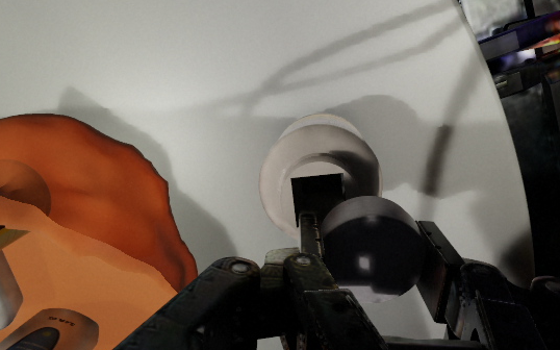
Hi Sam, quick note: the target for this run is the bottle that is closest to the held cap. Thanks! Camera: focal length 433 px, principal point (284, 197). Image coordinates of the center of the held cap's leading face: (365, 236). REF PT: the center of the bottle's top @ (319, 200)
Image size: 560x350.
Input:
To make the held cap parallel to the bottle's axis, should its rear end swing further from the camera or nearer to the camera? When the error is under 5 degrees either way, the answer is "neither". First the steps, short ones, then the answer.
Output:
If it were straight, the held cap would be seen about 21° from end-on
It's seen about 35° from end-on
Its rear end leans 35 - 21 = 14° further from the camera, so its leading end points nearer to the camera
Answer: Nearer
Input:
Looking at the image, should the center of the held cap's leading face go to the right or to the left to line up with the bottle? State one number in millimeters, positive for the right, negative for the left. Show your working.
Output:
Leading end at (365, 236), bottle at (319, 200)
Gap along the axis ≈ 7.3 mm
Pushed straight on, it lands at (364, 230)
Its miss has a component of 40.4 px to the right
Scale that way ≈ 2.49 px/mm
Offset = 40.4 / 2.49 = 16.2 mm
Answer: -16.2
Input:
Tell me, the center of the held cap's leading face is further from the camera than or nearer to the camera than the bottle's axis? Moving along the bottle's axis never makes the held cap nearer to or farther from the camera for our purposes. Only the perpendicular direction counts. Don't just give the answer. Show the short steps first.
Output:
Leading end at (365, 236), bottle at (319, 200)
Gap along the axis ≈ 7.3 mm
Pushed straight on, it lands at (364, 230)
Its miss has a component of 34.8 px further from the camera
Scale that way ≈ 2.36 px/mm
Offset = 34.8 / 2.36 = 14.7 mm
Answer: Further
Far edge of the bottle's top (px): (324, 238)
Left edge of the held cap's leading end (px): (319, 241)
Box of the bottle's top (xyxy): [280, 161, 359, 238]
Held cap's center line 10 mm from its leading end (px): (368, 251)
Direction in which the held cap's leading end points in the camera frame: [0.06, -0.49, 0.87]
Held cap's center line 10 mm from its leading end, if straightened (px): (368, 246)
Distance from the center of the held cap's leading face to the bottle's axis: 21.9 mm
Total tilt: 14 degrees
